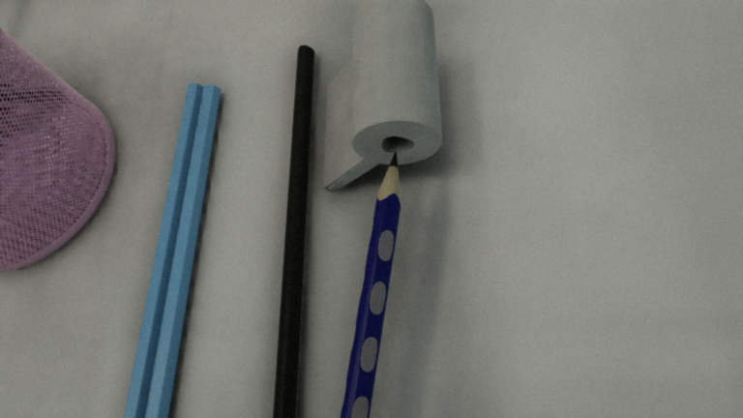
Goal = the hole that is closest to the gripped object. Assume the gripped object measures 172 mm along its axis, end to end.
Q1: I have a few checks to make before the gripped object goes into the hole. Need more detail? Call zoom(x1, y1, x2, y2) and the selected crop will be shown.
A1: zoom(320, 80, 450, 210)
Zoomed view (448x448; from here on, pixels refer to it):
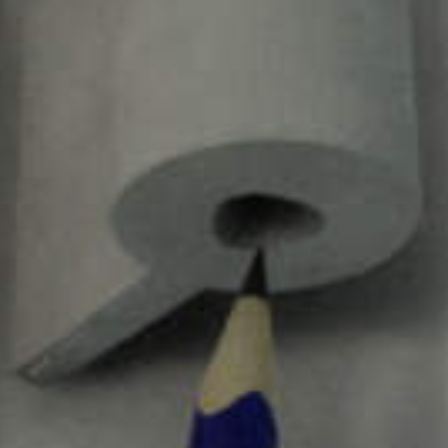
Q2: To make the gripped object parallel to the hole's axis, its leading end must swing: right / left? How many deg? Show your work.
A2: Leading end at [261, 249]
10 mm back along its center line: [243, 361]
If it were straight, that would be at [264, 359]
The difference has a component of 21.0 px left
At about 12.35 px/mm, that's 21.0 / 12.35 = 1.7 mm
Its rear end leans asin(1.7 / 10) = 10° that way, so its leading end points right
Answer: Left, 10 degrees
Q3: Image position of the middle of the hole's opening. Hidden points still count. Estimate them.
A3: [264, 222]
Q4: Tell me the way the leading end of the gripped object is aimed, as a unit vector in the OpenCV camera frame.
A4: [0.16, -0.95, 0.27]
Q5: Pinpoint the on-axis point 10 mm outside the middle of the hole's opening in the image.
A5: [267, 331]
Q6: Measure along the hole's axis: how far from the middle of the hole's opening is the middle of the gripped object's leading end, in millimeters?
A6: 2.6 mm
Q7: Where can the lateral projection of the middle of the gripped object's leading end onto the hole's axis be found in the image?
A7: [265, 250]
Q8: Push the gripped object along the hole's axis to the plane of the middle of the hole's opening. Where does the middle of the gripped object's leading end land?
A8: [260, 221]
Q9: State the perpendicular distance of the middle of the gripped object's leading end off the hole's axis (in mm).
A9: 0.5 mm
